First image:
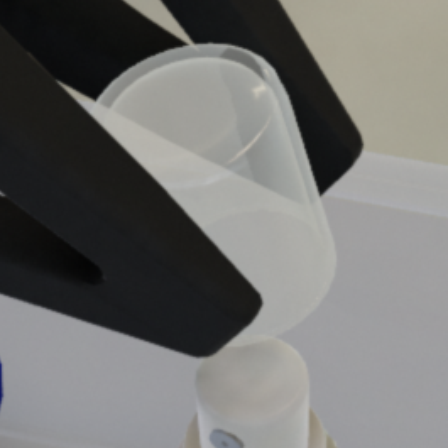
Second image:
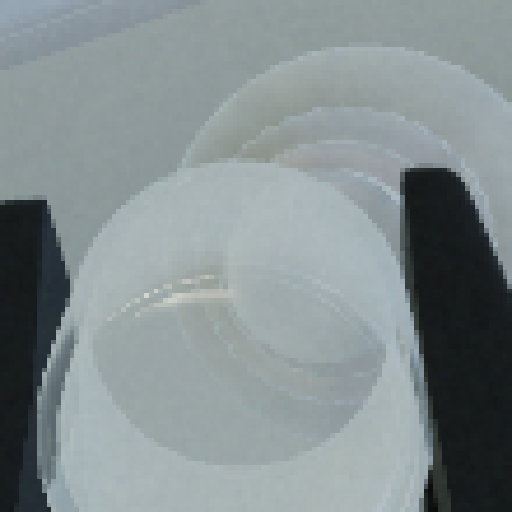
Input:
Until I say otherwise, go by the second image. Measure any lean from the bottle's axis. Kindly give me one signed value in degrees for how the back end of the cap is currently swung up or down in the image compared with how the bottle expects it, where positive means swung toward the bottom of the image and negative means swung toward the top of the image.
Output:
+11°

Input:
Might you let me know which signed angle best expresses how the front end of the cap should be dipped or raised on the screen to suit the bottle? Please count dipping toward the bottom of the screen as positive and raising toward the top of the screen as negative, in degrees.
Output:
+11°

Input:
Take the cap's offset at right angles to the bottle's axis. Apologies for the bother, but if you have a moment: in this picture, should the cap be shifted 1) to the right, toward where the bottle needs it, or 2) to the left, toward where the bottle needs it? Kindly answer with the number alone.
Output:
1

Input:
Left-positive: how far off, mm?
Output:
4.2 mm

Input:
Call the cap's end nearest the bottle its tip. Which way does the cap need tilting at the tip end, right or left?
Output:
Right

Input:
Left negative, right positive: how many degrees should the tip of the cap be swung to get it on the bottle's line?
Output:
6°

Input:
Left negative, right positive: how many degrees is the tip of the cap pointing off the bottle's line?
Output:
-6°

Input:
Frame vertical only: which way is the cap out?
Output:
Toward the bottom

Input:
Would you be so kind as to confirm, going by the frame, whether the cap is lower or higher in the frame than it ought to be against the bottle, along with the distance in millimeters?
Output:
Lower, 3.1 mm

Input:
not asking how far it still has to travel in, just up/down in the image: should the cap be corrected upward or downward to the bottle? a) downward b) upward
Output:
b
